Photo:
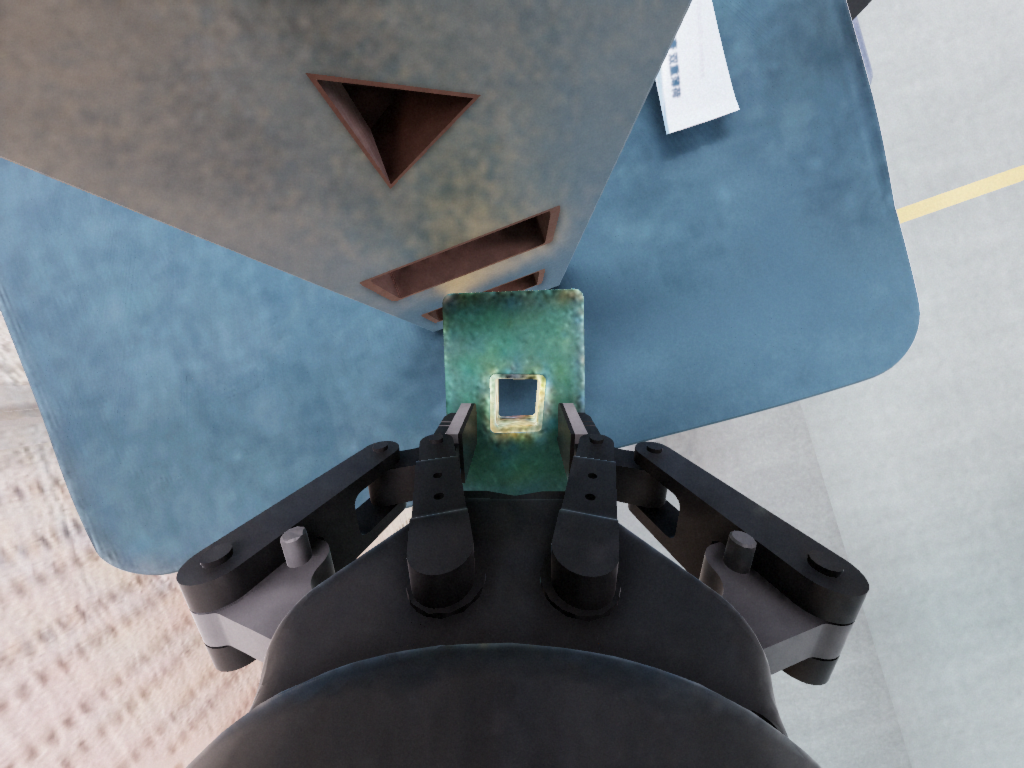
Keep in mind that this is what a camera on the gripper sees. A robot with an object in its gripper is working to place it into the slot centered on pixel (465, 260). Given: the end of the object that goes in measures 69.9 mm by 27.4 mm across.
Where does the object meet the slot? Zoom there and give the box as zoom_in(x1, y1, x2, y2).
zoom_in(250, 20, 700, 470)
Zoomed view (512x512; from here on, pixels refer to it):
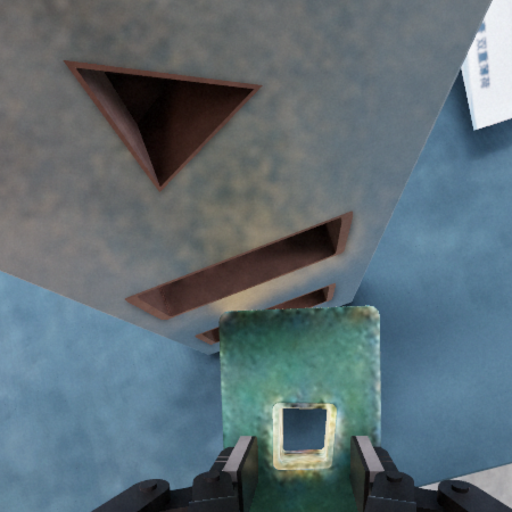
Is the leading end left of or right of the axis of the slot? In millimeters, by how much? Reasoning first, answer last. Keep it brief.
Leading end at (299, 311), slot at (245, 273)
Gap along the axis ≈ 12.5 mm
Pushed straight in, it lands at (290, 285)
Its miss has a component of 37.5 px right
Scale that way ≈ 2.42 px/mm
Offset = 37.5 / 2.42 = 15.5 mm
Answer: Right, 15.5 mm
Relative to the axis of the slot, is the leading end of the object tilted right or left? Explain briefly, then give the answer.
Leading end at (299, 311)
50 mm back along its center line: (302, 418)
If it were straight, that would be at (336, 413)
The difference has a component of 33.7 px left
At about 2.11 px/mm, that's 33.7 / 2.11 = 16.0 mm
Its back end leans asin(16.0 / 50) = 19° that way, so its leading end points right
Answer: Right
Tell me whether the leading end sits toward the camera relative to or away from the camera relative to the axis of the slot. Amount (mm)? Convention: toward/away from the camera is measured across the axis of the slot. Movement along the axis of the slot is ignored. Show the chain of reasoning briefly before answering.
Leading end at (299, 311), slot at (245, 273)
Gap along the axis ≈ 12.5 mm
Pushed straight in, it lands at (290, 285)
Its miss has a component of 27.5 px away from the camera
Scale that way ≈ 0.83 px/mm
Offset = 27.5 / 0.83 = 33.1 mm
Answer: Away, 33.1 mm
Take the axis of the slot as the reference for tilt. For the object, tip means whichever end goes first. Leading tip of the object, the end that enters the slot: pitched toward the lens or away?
Toward the lens
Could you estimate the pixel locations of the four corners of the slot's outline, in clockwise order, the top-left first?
(135, 296), (342, 216), (335, 254), (170, 316)
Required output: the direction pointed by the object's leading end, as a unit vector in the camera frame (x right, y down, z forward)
[-0.02, -0.99, -0.14]
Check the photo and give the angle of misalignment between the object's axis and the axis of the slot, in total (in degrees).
19 degrees
